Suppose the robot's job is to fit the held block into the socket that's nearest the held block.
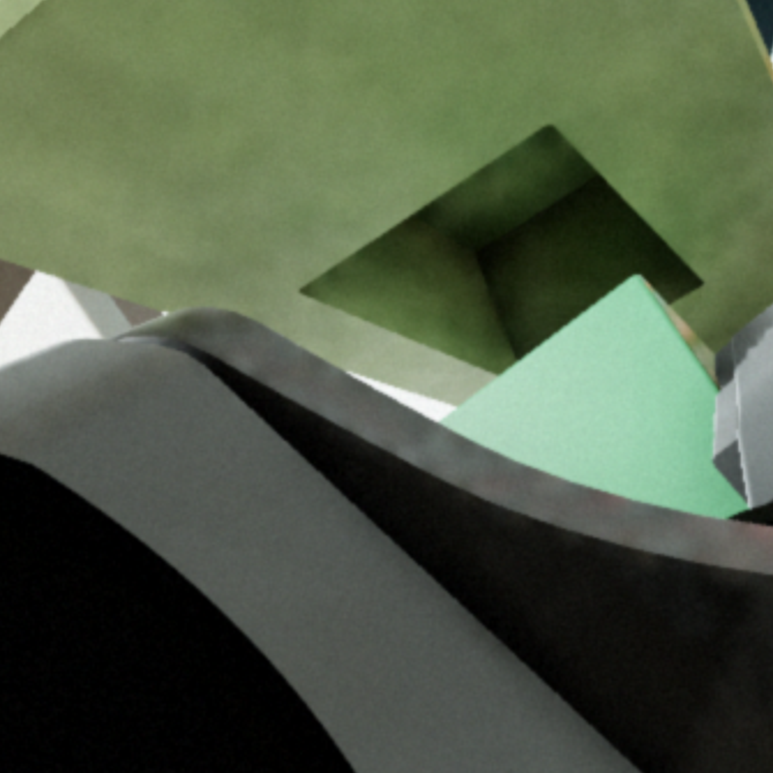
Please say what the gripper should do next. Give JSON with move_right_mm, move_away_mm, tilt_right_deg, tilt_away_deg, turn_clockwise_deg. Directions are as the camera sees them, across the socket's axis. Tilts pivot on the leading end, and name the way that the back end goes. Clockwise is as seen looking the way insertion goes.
{"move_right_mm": -0.5, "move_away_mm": -0.3, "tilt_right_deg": -10, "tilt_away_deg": -4, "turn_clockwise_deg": -5}

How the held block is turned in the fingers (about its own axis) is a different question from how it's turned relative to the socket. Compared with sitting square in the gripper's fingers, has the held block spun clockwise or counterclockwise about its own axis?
Clockwise

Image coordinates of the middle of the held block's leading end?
(586, 397)

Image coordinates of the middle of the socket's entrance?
(535, 287)

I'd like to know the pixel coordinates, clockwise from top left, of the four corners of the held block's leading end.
(389, 455), (636, 269), (718, 358), (554, 477)

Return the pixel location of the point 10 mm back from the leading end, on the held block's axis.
(638, 476)

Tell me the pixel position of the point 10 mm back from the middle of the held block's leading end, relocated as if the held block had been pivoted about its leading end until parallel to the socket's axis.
(621, 483)

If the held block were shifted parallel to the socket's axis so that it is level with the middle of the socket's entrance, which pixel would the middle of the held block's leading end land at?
(540, 286)
